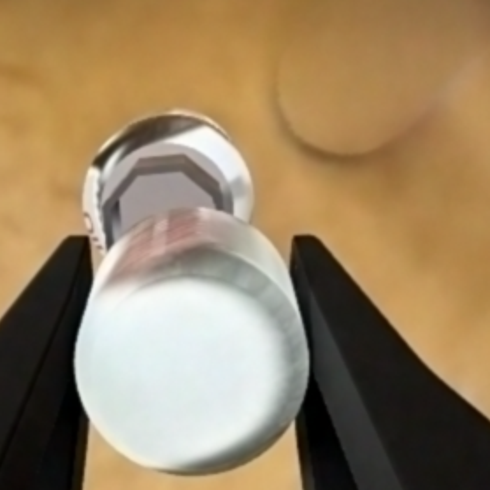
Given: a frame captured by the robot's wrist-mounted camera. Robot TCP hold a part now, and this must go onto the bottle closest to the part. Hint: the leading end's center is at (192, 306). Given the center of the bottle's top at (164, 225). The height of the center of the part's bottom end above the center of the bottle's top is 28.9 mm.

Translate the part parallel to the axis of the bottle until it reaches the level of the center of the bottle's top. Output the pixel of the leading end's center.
(191, 257)
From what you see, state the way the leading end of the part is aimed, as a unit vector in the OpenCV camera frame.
[0.02, -0.09, 1.00]
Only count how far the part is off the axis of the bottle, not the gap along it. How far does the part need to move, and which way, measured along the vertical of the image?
5 mm toward the top
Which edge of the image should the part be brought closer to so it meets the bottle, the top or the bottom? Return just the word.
top
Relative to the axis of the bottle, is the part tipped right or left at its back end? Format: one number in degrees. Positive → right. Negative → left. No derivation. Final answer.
-1
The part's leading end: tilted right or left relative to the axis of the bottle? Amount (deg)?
right, 1°
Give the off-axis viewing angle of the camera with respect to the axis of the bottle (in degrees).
11°
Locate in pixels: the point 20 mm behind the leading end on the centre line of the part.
(191, 371)
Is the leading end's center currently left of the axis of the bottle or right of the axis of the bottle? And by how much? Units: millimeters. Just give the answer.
right, 5 mm
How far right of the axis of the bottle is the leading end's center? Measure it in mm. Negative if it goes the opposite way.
5
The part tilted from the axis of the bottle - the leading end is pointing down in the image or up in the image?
up
